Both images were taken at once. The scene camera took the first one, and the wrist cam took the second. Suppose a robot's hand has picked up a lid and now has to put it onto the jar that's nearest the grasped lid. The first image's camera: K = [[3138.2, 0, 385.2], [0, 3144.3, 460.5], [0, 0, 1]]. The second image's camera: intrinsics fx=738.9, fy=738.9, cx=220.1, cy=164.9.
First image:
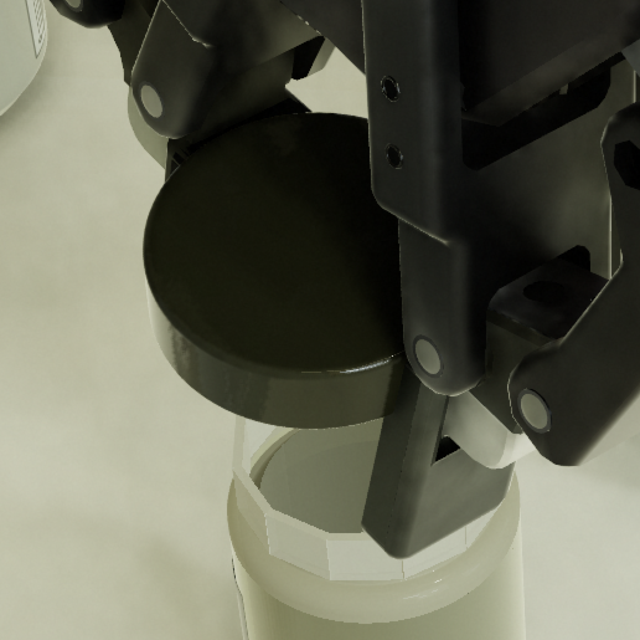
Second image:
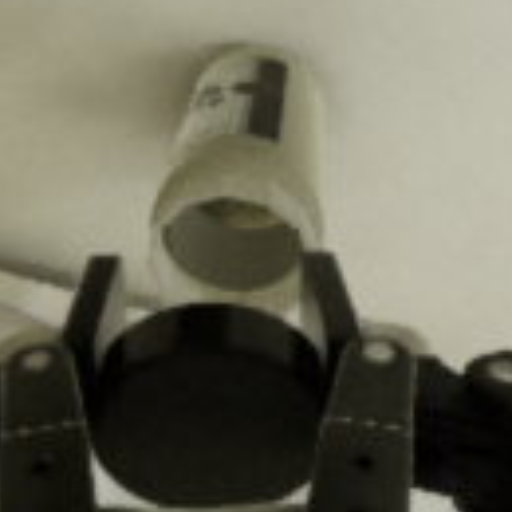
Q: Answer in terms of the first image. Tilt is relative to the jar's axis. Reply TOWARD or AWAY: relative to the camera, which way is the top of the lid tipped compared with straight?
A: TOWARD
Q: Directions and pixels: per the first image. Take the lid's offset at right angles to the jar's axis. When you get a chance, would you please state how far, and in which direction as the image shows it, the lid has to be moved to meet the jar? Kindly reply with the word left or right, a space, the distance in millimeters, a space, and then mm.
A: right 5 mm
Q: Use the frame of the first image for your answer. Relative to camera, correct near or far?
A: Far
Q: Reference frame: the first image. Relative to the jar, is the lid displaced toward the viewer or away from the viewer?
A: Toward the viewer
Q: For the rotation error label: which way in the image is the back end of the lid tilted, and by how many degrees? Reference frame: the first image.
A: Right, 2.2°
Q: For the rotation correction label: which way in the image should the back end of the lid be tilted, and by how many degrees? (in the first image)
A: Left, 2.2°
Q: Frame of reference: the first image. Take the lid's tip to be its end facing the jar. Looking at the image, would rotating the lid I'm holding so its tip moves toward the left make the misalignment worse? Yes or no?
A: Yes
